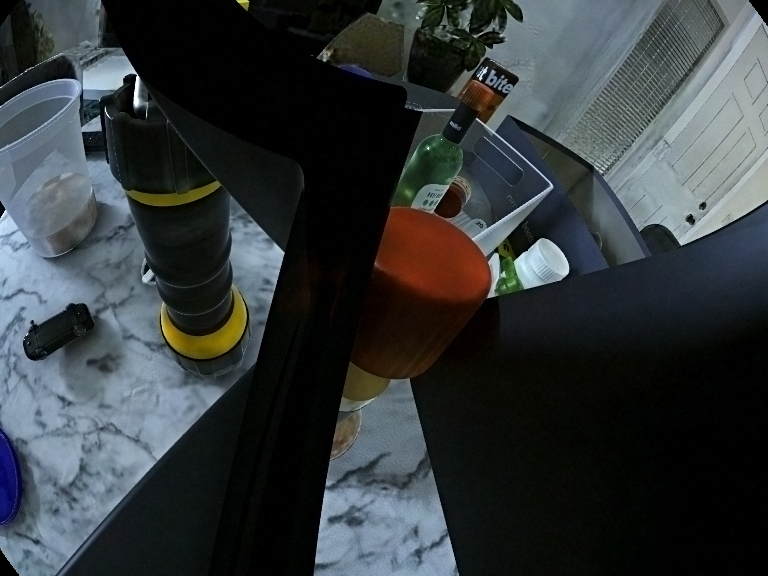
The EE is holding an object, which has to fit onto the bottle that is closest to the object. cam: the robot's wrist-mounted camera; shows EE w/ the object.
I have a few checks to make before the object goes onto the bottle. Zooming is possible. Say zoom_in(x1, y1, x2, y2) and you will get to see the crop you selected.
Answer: zoom_in(180, 190, 480, 490)
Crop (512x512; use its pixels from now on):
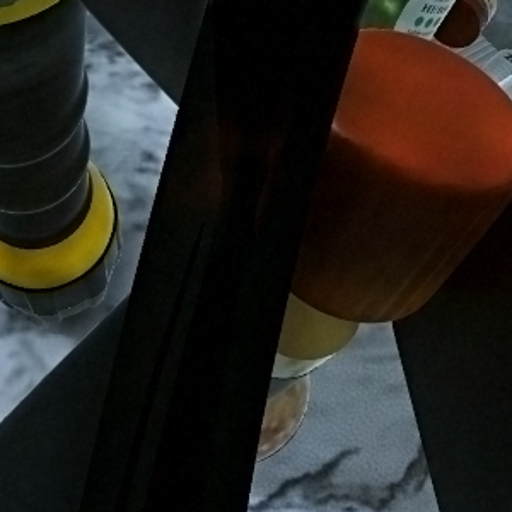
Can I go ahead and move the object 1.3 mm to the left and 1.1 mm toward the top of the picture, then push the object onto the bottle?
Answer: No. That move goes the wrong way. Swing the object's upper end 10° toward the bottom of the picture, pivoting on its bottom. Shift the object 1.3 mm to the right and 1.1 mm toward the top of the picture. Then guide it straight on.
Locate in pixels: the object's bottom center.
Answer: (352, 235)
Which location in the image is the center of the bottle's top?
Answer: (303, 298)
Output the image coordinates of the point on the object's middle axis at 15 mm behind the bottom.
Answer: (402, 148)
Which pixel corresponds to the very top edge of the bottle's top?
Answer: (305, 240)
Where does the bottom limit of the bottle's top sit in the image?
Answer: (300, 360)
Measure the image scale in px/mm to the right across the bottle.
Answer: 6.1
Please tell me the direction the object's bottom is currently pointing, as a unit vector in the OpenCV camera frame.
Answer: [-0.33, 0.67, 0.67]
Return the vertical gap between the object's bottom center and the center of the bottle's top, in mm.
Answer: 25.3
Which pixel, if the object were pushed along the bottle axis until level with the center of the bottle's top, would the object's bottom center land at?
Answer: (294, 303)
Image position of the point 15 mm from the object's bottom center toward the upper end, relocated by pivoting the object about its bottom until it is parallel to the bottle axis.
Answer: (407, 169)
